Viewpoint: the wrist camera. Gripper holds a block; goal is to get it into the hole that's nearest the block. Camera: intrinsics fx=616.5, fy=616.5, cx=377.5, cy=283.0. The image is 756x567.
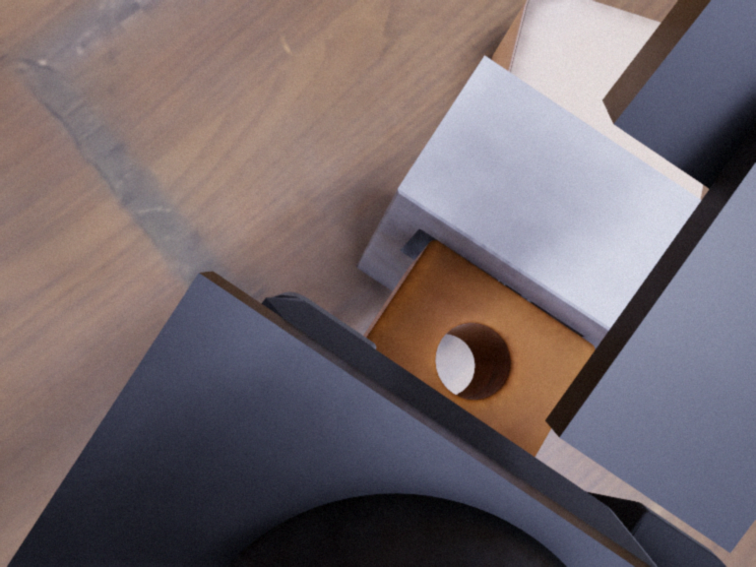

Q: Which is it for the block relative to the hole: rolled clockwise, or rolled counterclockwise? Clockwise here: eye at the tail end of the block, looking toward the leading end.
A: Counterclockwise

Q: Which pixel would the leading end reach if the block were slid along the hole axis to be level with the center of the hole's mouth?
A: [498, 296]

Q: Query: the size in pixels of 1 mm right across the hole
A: 3.3

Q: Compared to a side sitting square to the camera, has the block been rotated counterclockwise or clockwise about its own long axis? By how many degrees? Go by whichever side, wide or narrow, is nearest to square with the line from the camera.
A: 10° clockwise

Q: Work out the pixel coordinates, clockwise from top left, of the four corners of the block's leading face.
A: [433, 236], [599, 347], [546, 354], [411, 263]

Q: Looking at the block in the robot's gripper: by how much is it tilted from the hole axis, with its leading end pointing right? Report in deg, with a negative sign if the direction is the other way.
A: 1

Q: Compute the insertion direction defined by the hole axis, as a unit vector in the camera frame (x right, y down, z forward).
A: [0.53, -0.83, 0.14]

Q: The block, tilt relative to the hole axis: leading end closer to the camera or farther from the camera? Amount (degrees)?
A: 3° farther

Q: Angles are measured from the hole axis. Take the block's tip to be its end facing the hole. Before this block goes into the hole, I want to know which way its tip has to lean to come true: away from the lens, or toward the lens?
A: Toward the lens

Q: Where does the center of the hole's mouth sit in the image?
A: [483, 289]

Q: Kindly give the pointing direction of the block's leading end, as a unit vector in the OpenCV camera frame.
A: [0.55, -0.81, 0.19]

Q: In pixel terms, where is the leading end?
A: [495, 301]

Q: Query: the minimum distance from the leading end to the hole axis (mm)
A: 6
